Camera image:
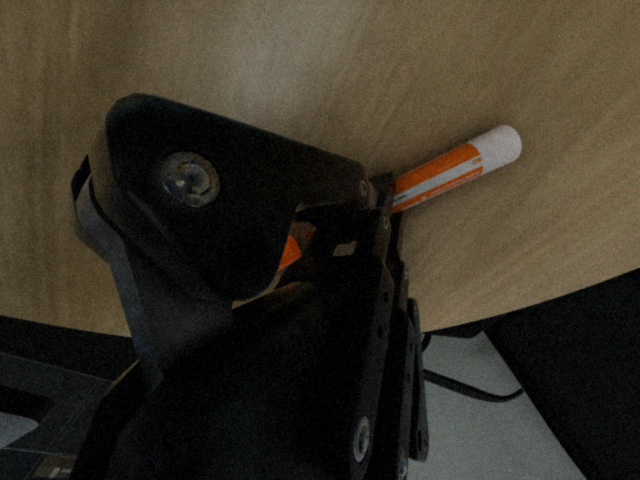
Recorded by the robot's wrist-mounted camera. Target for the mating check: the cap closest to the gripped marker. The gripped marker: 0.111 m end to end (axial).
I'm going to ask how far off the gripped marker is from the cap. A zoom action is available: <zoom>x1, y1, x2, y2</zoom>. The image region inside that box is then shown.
<zoom>240, 190, 340, 290</zoom>
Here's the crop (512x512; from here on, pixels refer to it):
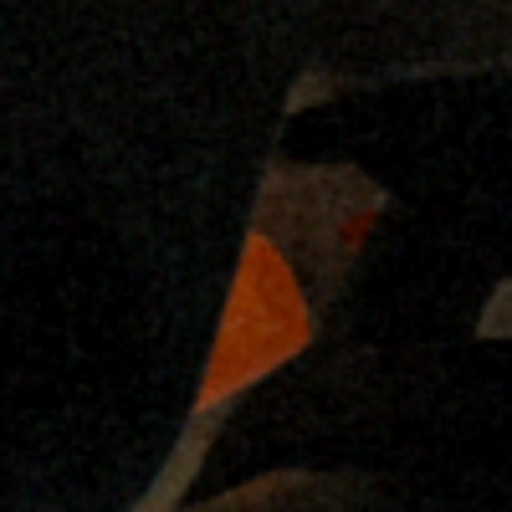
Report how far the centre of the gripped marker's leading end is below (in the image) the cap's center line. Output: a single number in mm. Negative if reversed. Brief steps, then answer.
Leading end at (341, 243), cap at (278, 289)
Gap along the axis ≈ 8.7 mm
Pushed straight in, it lands at (276, 274)
Its miss has a component of 14.0 px up in the image
Scale that way ≈ 8.57 px/mm
Offset = 14.0 / 8.57 = 1.6 mm
Answer: -1.6
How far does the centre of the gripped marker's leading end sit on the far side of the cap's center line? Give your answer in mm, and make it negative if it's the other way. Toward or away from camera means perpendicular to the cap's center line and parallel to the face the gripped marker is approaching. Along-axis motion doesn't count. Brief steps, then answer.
Leading end at (341, 243), cap at (278, 289)
Gap along the axis ≈ 8.7 mm
Pushed straight in, it lands at (276, 274)
Its miss has a component of 5.4 px farther from the camera
Scale that way ≈ 2.62 px/mm
Offset = 5.4 / 2.62 = 2.1 mm
Answer: 2.1
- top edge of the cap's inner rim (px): (254, 238)
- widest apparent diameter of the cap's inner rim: 111 px
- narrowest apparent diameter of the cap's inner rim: 34 px
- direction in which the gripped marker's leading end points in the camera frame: [-0.89, 0.42, 0.19]
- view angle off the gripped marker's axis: 76 degrees
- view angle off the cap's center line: 72 degrees
